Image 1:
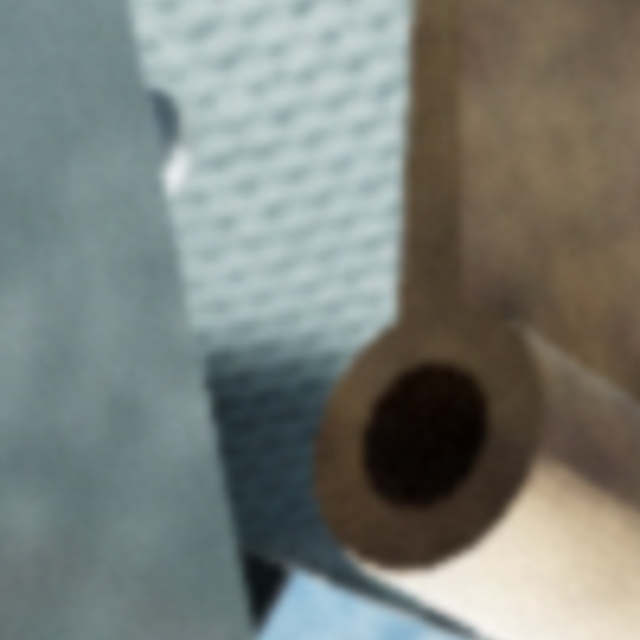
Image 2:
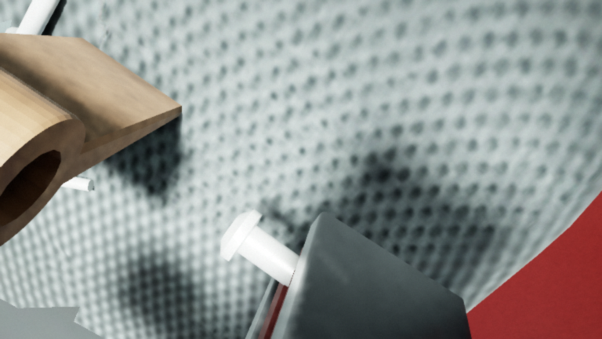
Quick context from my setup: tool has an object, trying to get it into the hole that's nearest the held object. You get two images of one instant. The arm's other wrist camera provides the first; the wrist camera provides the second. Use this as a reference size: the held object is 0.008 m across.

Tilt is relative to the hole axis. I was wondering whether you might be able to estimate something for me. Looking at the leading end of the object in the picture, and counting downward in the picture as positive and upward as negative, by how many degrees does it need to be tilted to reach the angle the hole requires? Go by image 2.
+3.0°
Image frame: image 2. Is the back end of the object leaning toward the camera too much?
Yes
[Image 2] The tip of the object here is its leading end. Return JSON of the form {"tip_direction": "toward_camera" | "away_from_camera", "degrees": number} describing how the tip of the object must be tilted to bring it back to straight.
{"tip_direction": "toward_camera", "degrees": 6.9}
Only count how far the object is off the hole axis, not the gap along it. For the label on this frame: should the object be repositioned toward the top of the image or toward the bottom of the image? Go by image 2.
Bottom
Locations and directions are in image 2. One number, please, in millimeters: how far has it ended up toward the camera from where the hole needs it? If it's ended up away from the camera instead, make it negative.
-8 mm
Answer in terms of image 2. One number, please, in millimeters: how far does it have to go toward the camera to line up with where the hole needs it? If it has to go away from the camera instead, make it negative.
+8 mm
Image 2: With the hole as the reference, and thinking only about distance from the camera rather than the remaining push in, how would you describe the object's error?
Further from the camera than the target
